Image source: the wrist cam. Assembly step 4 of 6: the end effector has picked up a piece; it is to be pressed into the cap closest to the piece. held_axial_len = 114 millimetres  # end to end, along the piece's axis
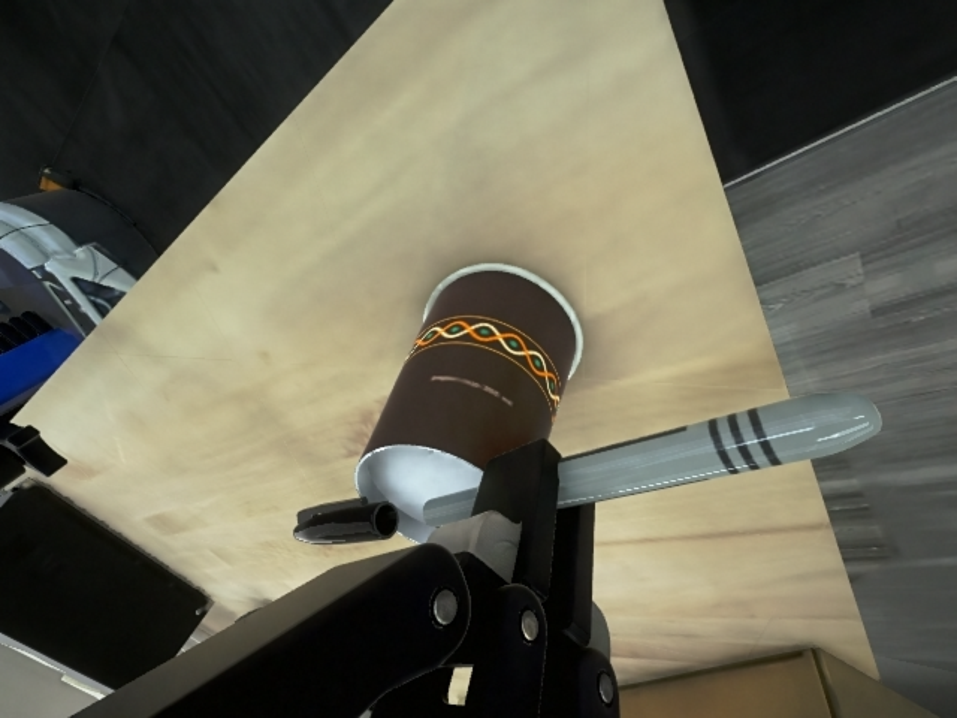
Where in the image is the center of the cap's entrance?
(386, 519)
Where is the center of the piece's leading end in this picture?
(433, 512)
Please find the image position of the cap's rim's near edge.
(375, 521)
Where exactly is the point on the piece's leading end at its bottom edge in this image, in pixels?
(434, 527)
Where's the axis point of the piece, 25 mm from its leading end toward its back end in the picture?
(487, 500)
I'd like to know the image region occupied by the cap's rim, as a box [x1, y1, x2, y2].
[375, 504, 396, 535]
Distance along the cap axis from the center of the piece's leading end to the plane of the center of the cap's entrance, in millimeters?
19.7 mm
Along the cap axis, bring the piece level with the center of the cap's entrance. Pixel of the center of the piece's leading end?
(391, 518)
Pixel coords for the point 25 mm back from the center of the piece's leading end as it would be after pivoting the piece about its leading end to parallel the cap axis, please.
(496, 503)
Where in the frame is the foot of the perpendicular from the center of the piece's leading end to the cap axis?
(428, 513)
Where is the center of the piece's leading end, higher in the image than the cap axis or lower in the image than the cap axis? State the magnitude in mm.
0.1 mm higher
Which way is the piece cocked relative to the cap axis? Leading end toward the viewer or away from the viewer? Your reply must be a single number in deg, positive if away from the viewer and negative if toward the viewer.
10
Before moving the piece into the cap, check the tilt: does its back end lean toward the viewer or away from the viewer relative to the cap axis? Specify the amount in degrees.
10° toward
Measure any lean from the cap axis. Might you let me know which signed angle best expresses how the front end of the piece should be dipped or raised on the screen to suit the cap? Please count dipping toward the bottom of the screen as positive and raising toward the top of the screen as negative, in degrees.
-3°
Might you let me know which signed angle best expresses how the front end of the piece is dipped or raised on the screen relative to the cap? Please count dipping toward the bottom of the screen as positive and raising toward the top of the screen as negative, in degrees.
+3°
